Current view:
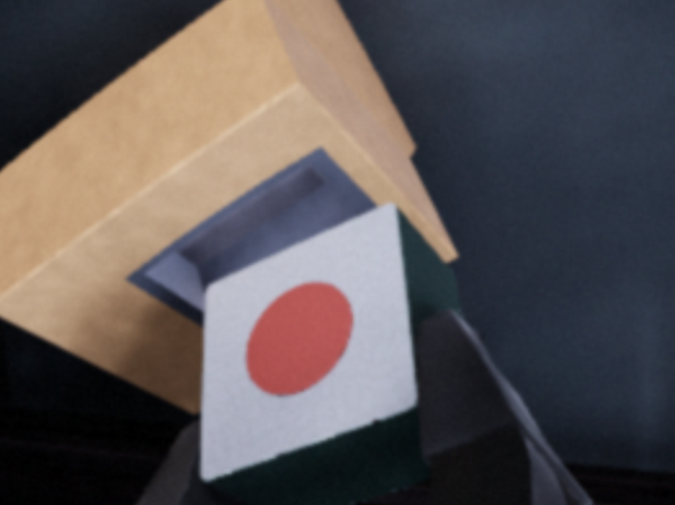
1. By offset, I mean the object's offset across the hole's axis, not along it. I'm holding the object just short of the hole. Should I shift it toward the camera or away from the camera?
I should shift it away from the camera.
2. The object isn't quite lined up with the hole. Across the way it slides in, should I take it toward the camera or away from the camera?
away
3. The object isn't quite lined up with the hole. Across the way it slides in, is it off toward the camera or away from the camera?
toward
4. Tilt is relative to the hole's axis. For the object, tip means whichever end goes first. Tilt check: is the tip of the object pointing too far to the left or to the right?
right
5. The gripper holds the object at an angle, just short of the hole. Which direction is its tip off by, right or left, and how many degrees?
Right, 14 degrees
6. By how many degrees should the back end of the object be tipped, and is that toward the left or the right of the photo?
14°, toward the right.
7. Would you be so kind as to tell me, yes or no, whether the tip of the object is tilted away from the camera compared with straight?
Yes
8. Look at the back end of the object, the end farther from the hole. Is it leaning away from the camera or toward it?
Toward it
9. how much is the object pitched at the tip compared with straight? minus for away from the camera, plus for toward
-4°
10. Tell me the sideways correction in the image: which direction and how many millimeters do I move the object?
Left, 10 mm
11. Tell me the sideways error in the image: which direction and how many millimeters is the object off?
Right, 10 mm
